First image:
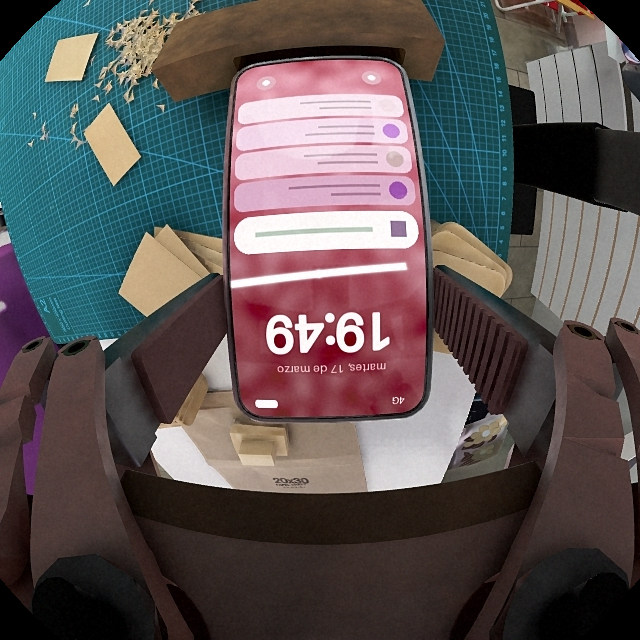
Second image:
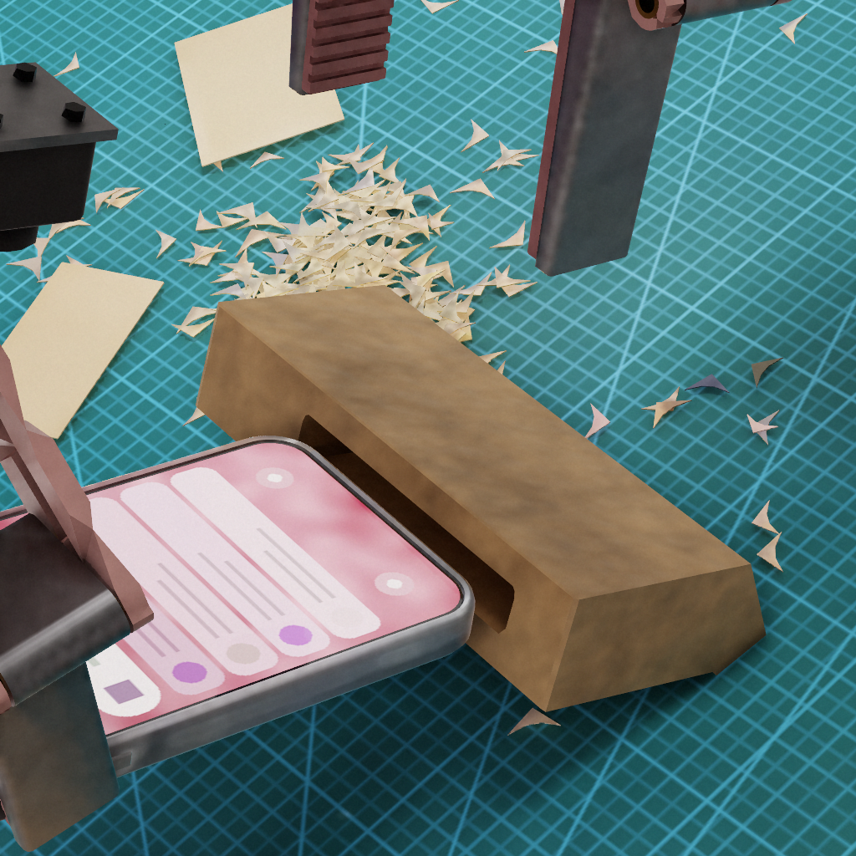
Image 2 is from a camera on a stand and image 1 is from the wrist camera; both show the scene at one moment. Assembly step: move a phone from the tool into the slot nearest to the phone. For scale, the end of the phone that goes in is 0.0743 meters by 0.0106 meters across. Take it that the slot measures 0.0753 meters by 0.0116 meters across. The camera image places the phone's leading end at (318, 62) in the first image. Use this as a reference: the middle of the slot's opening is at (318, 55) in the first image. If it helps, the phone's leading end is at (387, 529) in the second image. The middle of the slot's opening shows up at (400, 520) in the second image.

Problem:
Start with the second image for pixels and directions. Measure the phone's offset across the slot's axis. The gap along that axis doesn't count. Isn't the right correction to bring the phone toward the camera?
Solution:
Yes

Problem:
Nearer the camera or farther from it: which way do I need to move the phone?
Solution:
Nearer the camera.

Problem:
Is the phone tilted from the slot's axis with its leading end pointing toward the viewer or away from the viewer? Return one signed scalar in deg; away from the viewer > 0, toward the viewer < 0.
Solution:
-4

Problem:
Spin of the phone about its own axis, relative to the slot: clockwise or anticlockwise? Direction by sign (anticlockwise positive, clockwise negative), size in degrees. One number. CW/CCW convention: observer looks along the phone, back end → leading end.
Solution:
-1

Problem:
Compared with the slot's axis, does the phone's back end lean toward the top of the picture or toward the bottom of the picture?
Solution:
Down

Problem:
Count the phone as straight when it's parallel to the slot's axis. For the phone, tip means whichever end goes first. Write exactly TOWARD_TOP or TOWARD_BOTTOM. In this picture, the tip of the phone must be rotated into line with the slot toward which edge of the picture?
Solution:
TOWARD_BOTTOM

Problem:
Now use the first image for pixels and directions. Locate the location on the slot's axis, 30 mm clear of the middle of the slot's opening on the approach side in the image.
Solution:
(319, 97)

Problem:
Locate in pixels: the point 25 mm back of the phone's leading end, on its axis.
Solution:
(320, 102)

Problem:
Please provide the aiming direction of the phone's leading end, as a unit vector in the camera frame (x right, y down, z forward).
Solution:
[-0.04, -0.99, -0.12]

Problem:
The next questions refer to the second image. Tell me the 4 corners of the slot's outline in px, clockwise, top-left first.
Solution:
(304, 411), (516, 589), (503, 637), (293, 457)

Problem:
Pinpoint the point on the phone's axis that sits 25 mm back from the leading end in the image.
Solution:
(290, 561)

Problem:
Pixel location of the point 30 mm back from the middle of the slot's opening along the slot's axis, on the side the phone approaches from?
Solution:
(286, 540)

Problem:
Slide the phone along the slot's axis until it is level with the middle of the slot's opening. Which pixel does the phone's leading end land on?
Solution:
(397, 528)

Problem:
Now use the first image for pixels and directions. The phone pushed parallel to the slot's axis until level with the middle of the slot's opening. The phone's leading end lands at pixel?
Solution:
(318, 59)

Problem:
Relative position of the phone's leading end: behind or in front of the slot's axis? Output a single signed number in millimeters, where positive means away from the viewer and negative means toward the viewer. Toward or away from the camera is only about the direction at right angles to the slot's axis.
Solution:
2.1

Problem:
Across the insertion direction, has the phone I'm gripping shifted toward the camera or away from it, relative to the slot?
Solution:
It has shifted away from the camera.
